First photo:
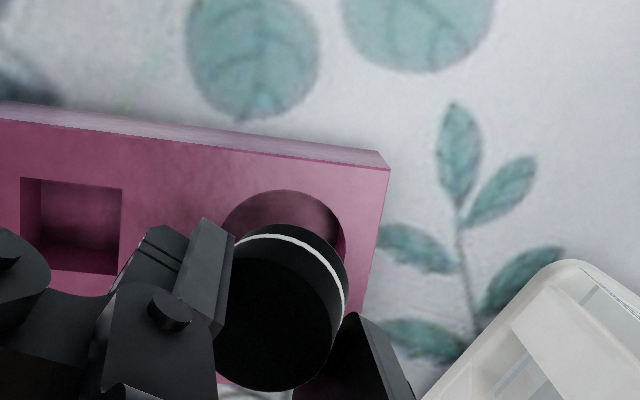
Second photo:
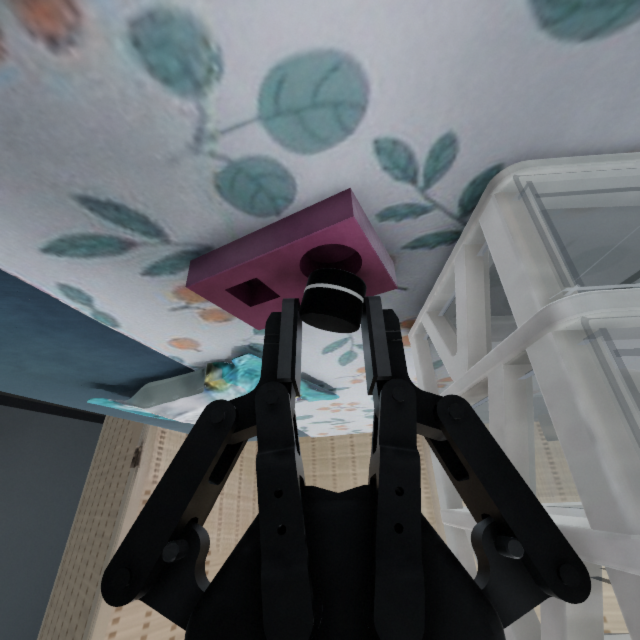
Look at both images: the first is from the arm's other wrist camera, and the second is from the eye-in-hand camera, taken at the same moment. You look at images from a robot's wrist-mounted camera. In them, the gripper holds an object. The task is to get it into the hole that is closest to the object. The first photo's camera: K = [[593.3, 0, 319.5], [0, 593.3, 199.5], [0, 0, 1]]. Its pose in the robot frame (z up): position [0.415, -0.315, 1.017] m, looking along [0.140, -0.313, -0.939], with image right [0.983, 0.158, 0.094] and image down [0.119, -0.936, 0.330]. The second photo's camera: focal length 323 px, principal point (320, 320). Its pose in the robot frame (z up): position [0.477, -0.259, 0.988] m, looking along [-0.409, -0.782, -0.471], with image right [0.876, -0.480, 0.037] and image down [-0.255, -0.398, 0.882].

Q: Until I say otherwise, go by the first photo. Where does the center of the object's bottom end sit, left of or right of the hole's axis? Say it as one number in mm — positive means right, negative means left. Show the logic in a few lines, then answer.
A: Leading end at (288, 279), hole at (281, 250)
Gap along the axis ≈ 7.4 mm
Pushed straight in, it lands at (287, 264)
Its miss has a component of 4.5 px right
Scale that way ≈ 4.47 px/mm
Offset = 4.5 / 4.47 = 1.0 mm
Answer: 1.0
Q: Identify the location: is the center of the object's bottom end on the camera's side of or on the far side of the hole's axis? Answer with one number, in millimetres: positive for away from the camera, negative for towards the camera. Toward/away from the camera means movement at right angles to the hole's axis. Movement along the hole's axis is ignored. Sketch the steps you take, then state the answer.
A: The first photo: leading end at (288, 279), hole at (281, 250)
The second photo: leading end at (338, 280), hole at (330, 265)
Let g be the gap along the axis, d the offset away from the first photo's camera, and s the offset to the right in the first photo
s ≈ 1.0 mm
In the first photo it looks 6.2 mm out along the axis: 0.41 g + 0.91 d - 0.01 s = 6.2
In the second photo it looks 7.2 mm out along the axis: 0.79 g + 0.48 d - 0.37 s = 7.2
Solving: g = 7.5 mm, d = 3.5 mm
Answer: 3.5
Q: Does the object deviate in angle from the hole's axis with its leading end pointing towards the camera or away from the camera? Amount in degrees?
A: away, 1°
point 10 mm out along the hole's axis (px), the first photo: (283, 270)
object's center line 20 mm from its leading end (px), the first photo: (257, 327)
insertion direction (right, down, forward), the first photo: [-0.09, -0.33, 0.94]
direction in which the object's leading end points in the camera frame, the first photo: [0.23, -0.32, 0.92]
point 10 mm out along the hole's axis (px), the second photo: (331, 283)
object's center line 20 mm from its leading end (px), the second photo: (328, 321)
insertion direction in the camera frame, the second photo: [-0.04, -0.88, 0.47]
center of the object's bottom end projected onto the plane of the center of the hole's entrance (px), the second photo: (337, 267)
